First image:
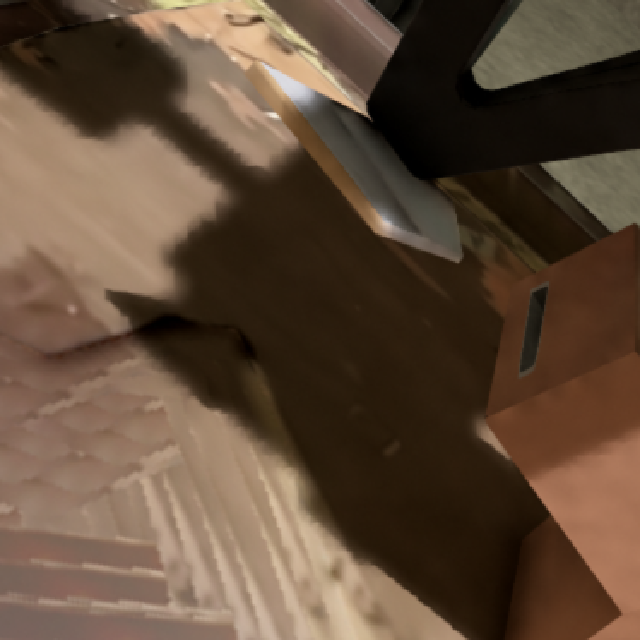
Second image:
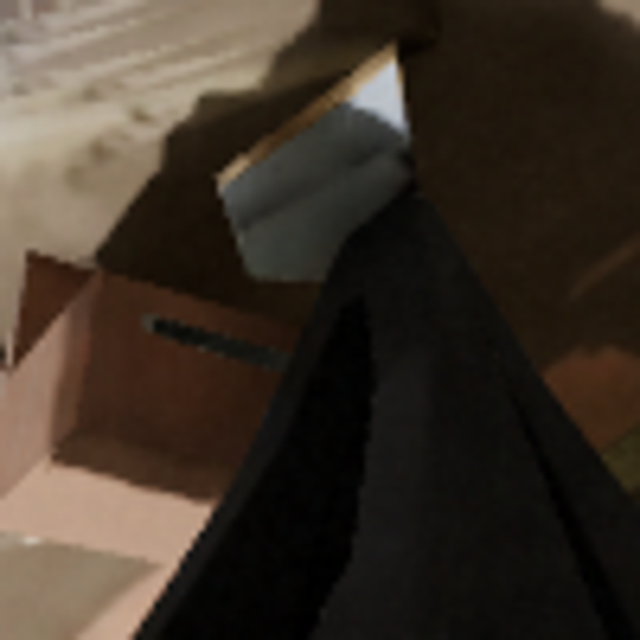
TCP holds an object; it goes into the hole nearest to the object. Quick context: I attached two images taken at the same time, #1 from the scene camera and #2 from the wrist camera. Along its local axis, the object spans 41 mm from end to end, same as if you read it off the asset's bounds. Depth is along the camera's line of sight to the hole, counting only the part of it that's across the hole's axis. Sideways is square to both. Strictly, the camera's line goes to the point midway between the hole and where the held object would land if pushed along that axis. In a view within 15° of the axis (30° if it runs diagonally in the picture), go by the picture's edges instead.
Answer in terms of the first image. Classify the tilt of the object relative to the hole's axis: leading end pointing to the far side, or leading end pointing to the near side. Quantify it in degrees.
4° to the far side

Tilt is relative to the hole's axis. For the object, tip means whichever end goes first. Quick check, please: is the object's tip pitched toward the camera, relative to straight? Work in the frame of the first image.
No

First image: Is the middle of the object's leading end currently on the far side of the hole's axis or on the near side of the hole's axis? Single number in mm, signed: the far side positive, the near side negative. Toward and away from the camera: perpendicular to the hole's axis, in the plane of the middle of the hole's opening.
-3

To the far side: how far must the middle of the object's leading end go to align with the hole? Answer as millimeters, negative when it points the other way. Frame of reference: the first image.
3

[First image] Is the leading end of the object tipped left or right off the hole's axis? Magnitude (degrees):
14° right

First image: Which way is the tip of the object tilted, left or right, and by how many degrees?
Right, 14 degrees
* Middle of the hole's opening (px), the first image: (534, 326)
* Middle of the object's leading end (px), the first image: (461, 248)
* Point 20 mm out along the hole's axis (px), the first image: (466, 226)
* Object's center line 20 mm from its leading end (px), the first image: (363, 165)
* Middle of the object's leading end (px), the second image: (272, 279)
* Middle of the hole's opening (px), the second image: (234, 348)
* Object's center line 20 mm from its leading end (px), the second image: (324, 176)
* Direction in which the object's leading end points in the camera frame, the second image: [-0.37, 0.73, 0.58]
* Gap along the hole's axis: 19 mm
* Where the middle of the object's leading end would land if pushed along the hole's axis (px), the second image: (212, 334)
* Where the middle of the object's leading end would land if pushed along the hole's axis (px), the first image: (525, 341)

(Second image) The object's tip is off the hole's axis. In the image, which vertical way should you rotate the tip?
Up

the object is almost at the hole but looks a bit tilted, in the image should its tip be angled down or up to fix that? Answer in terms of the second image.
its tip should be angled up.

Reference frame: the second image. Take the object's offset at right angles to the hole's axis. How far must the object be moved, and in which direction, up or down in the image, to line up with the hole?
4 mm down
